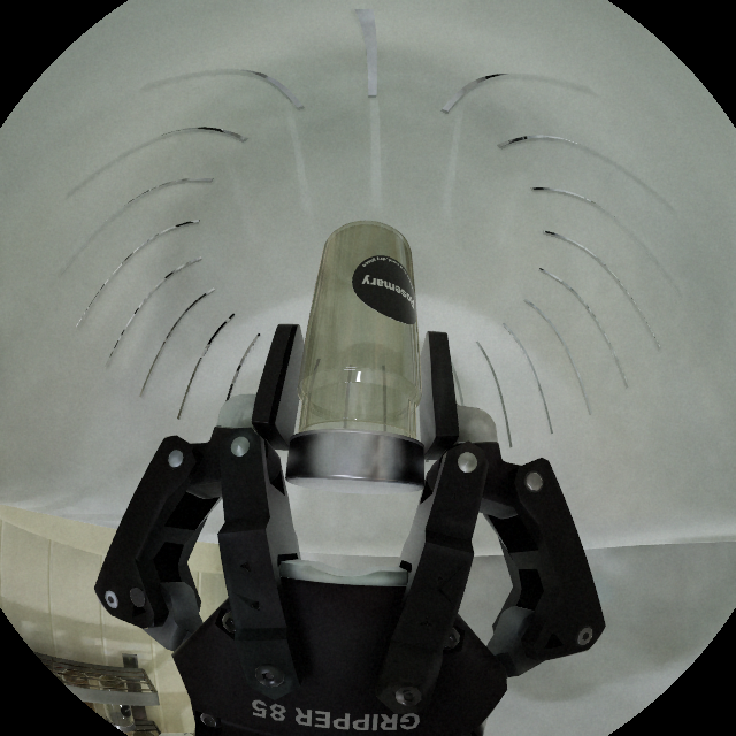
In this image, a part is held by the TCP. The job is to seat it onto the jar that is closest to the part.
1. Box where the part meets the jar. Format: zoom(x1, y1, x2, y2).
zoom(260, 310, 480, 530)
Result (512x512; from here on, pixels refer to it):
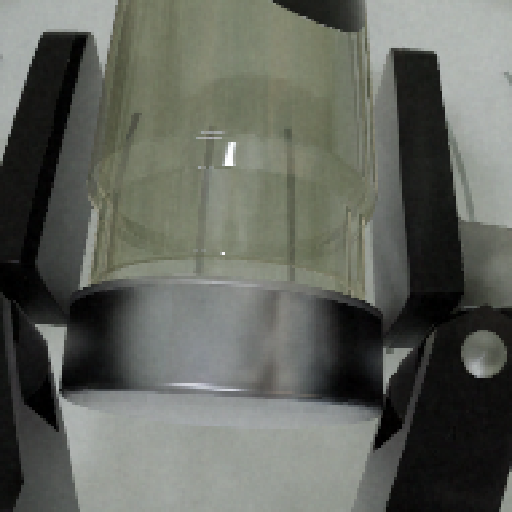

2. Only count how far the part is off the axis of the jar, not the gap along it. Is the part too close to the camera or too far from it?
Too far

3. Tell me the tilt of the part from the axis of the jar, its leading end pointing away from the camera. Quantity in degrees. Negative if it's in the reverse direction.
-1

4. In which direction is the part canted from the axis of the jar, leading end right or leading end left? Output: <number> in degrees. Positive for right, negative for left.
0

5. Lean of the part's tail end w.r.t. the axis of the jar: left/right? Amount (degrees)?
0 degrees

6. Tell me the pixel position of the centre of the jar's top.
[226, 300]

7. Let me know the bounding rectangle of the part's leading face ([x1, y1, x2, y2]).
[67, 272, 385, 349]

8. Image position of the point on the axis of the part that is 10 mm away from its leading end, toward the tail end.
[222, 388]

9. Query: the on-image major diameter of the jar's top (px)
277 px

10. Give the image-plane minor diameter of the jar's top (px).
74 px

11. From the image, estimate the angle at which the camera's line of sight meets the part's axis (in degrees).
77 degrees

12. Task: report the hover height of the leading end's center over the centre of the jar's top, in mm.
2.3 mm

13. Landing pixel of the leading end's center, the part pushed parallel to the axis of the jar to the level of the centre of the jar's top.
[226, 304]
